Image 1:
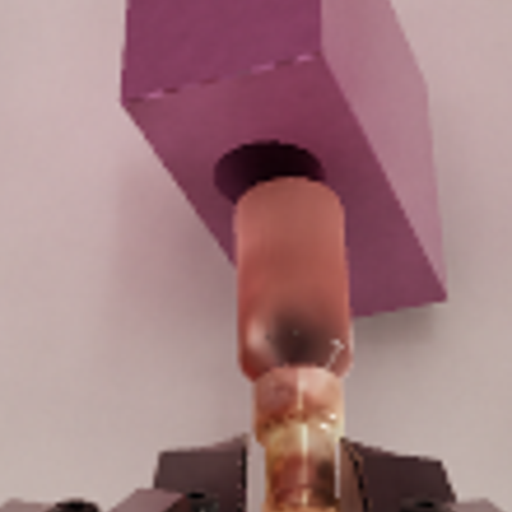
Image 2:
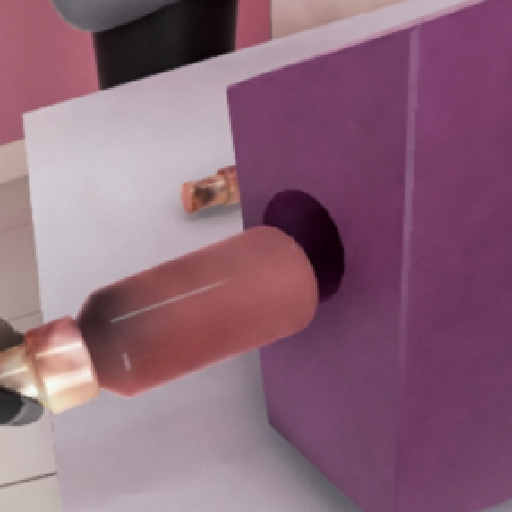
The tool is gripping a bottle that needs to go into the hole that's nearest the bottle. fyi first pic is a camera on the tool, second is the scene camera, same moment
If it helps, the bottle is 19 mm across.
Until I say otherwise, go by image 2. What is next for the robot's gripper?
Move the bottle 4 mm toward the top of the picture and 1 mm to the far side. Then slide it straight in.
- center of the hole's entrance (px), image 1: (268, 176)
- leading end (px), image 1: (288, 204)
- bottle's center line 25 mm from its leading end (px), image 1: (294, 328)
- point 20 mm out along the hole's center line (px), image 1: (269, 271)
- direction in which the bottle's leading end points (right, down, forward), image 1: [-0.03, -0.77, 0.64]
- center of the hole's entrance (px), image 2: (298, 248)
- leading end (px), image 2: (282, 276)
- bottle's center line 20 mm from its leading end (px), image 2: (171, 319)
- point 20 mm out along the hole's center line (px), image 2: (188, 287)
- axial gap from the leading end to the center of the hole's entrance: 5 mm
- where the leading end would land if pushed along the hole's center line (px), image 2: (310, 265)
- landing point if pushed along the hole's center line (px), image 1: (288, 181)
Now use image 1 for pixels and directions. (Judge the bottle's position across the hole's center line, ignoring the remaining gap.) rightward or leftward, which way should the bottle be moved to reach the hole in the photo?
leftward
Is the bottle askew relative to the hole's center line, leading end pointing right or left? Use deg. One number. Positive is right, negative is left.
-1
